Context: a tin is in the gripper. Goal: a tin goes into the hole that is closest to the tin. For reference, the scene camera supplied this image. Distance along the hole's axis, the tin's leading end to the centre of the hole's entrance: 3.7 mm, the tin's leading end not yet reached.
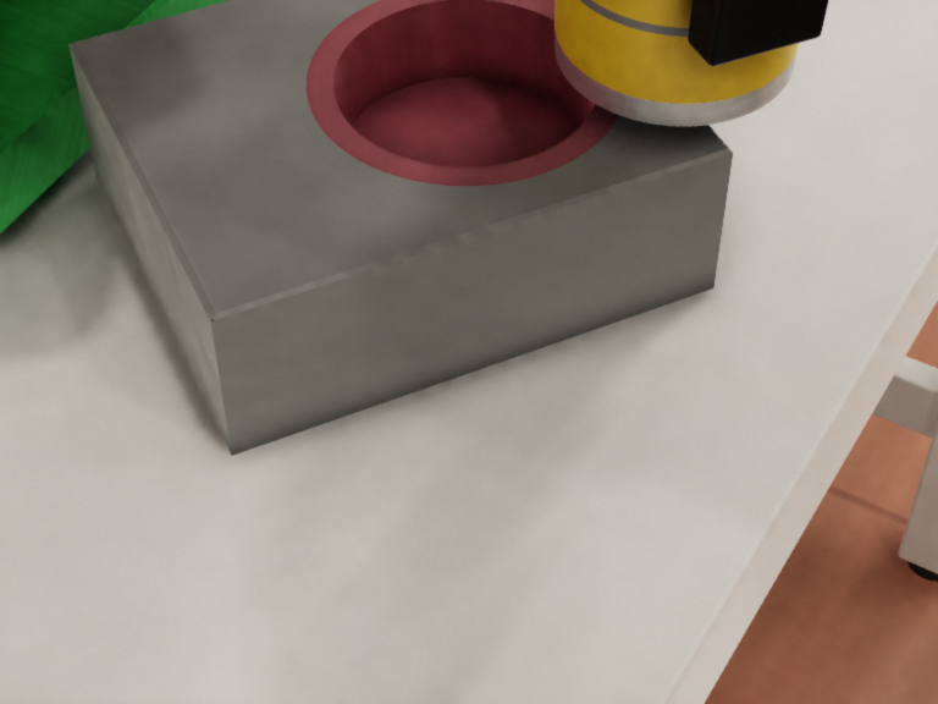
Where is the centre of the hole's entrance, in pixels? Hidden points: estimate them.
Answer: (466, 79)
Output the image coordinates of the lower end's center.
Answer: (674, 49)
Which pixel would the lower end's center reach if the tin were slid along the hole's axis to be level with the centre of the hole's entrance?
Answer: (672, 68)
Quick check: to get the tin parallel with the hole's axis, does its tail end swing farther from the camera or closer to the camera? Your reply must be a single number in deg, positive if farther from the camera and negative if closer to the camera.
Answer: 0
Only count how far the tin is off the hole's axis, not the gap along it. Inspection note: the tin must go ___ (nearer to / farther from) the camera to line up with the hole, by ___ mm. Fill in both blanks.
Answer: Nearer to, 4.9 mm
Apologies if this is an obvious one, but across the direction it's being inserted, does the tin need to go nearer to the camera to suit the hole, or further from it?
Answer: nearer
